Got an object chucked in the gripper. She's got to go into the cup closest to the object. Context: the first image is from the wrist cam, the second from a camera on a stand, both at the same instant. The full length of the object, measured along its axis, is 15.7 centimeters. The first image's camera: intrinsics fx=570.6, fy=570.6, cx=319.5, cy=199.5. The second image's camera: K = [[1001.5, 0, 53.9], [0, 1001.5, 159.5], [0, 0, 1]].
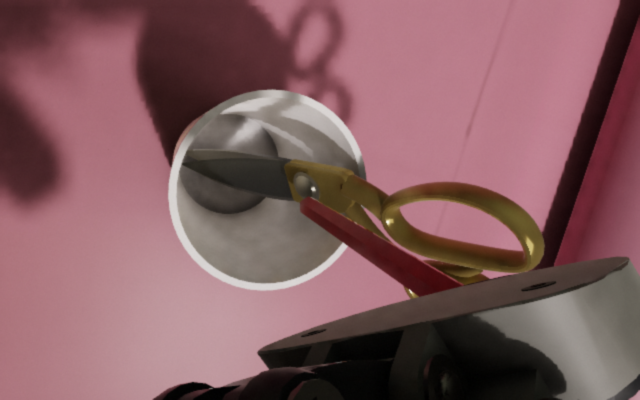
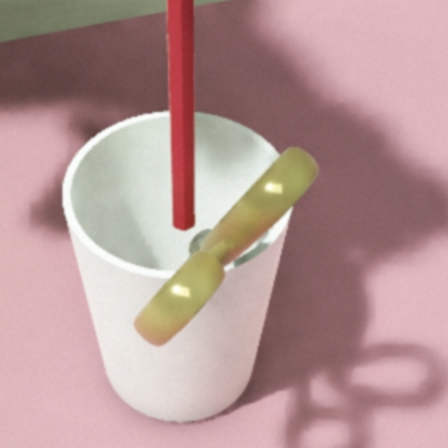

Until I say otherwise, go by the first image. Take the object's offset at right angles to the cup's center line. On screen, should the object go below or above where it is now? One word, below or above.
above
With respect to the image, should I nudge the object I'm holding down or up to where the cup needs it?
up
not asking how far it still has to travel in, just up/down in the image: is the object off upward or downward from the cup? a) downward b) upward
a
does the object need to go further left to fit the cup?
yes
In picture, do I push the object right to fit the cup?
No
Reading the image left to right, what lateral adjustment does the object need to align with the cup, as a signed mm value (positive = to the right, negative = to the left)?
-15.3 mm
